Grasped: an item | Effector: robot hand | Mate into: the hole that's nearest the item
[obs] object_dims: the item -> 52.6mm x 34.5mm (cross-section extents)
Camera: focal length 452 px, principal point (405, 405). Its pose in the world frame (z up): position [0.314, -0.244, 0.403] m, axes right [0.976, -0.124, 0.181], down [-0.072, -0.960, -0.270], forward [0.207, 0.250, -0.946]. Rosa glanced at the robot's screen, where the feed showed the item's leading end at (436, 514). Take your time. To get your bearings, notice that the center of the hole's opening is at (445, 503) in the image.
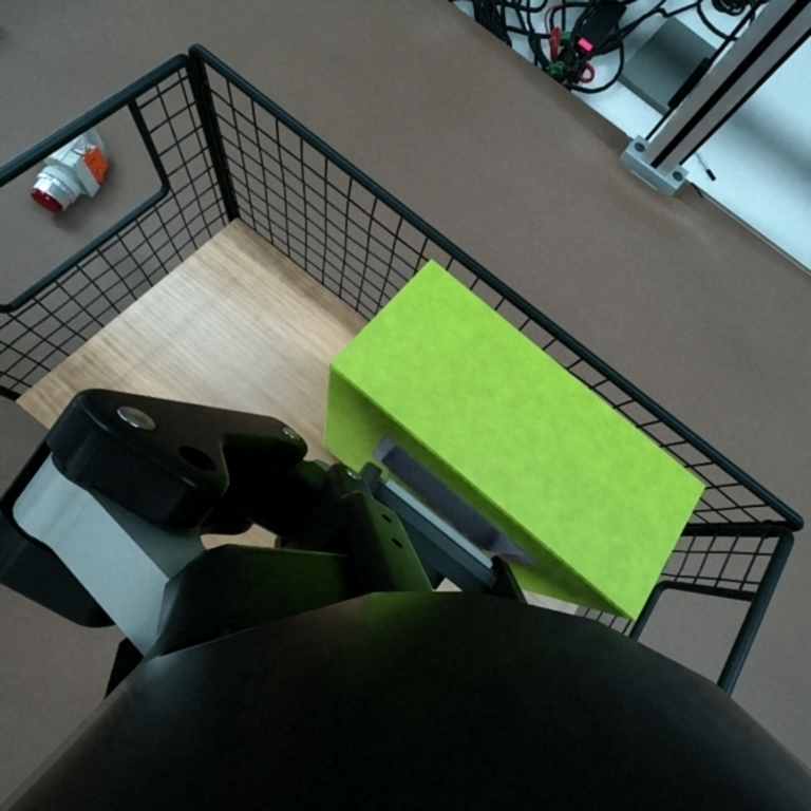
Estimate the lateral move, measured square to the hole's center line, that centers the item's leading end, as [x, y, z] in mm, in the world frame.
[-0.5, 0.5, 4.2]

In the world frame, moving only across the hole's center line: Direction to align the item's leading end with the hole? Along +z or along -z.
+z

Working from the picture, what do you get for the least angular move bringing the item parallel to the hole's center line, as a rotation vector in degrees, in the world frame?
[-8, 9, -1]

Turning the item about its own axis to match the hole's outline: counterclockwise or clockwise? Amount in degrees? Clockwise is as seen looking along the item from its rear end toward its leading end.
counterclockwise, 1 degree

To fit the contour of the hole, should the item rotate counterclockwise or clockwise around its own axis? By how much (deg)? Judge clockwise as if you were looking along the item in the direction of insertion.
counterclockwise, 1 degree

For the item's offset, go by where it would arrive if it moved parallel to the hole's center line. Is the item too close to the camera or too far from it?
Too far

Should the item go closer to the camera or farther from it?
Closer

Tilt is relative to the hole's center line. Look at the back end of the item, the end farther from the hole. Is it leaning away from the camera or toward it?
Away

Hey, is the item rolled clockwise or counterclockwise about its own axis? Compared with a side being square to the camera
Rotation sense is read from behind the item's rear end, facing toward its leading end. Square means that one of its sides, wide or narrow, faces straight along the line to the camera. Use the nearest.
clockwise

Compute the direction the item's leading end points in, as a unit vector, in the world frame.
[0.69, 0.70, 0.21]
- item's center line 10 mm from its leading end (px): (419, 537)
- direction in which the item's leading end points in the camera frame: [0.62, -0.77, 0.12]
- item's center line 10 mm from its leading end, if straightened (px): (419, 537)
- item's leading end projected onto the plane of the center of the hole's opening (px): (443, 505)
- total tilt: 12 degrees
